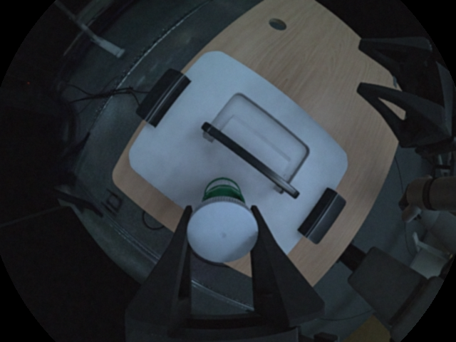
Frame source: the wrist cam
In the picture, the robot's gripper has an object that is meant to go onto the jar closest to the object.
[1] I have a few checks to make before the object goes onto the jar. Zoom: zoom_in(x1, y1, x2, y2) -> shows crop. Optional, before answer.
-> zoom_in(160, 140, 290, 270)
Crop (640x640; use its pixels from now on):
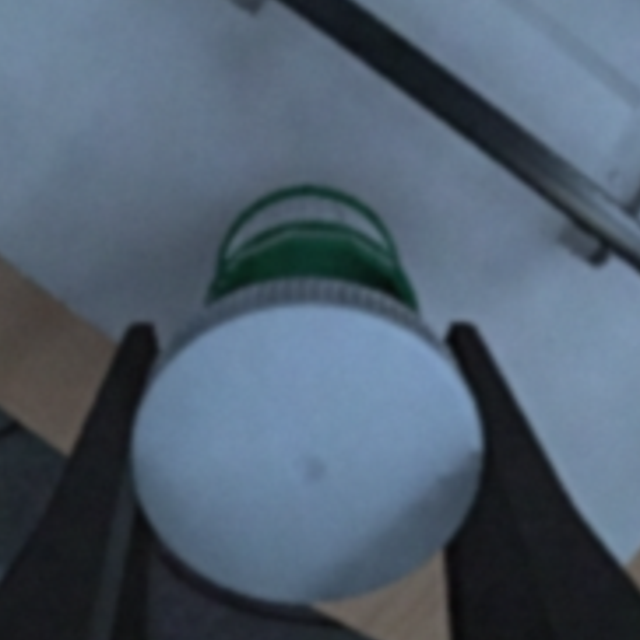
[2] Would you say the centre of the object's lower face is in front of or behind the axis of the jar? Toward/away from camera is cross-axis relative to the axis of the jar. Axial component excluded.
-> Behind
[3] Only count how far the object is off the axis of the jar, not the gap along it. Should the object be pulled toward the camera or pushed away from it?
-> pulled
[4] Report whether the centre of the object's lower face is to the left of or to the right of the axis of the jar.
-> Left
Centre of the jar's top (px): (312, 345)
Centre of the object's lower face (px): (305, 434)
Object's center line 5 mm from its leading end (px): (306, 453)
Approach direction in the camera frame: [-0.04, -0.08, 1.00]
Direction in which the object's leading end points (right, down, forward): [-0.06, -0.13, 0.99]
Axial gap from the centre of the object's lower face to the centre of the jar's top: 28.2 mm
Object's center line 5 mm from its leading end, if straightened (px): (306, 451)
